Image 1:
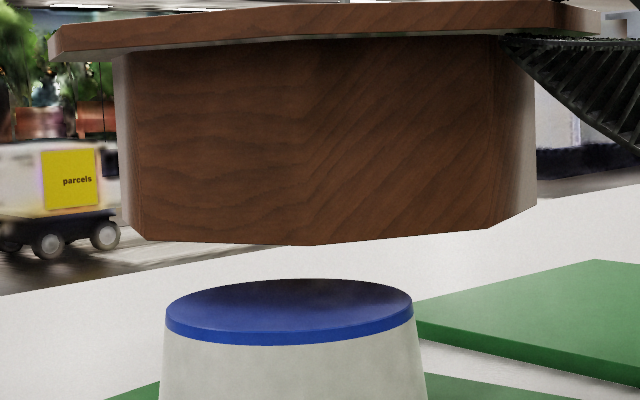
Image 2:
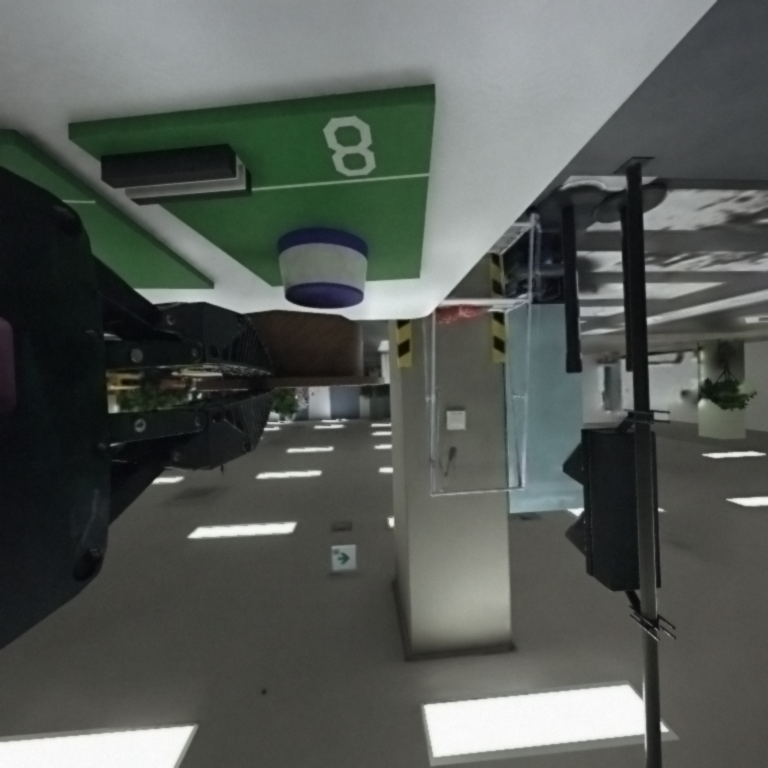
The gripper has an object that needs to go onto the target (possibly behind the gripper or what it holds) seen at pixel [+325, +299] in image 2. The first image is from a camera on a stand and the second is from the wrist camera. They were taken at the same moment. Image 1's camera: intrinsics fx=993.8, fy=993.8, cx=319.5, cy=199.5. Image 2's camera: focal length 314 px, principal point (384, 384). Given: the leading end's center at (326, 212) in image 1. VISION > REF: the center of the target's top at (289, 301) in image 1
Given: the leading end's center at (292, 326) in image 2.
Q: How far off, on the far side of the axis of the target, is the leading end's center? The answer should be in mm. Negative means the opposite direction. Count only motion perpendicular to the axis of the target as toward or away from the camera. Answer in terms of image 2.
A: 20.6

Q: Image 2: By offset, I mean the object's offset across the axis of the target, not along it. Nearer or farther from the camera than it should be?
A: farther

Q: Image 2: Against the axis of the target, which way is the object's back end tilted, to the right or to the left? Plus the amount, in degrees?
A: 1° right

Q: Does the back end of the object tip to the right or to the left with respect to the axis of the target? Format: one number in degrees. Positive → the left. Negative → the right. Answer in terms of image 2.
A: -1

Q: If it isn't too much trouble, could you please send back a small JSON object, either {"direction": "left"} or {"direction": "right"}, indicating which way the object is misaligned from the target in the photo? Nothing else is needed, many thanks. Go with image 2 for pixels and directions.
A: {"direction": "left"}

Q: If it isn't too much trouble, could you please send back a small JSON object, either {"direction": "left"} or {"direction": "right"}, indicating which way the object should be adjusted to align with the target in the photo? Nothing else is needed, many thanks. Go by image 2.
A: {"direction": "right"}
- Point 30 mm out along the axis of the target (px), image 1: (284, 177)
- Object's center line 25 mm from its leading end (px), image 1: (322, 120)
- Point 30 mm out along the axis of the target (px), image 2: (326, 338)
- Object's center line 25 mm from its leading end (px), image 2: (293, 356)
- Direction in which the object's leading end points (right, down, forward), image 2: [-0.04, -1.00, 0.00]
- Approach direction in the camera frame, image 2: [-0.03, -1.00, 0.01]
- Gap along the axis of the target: 17.3 mm
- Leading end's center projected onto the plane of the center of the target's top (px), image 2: (292, 305)
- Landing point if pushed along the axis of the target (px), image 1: (328, 275)

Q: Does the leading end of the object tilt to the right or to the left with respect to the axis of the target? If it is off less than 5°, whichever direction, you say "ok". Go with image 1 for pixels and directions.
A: ok
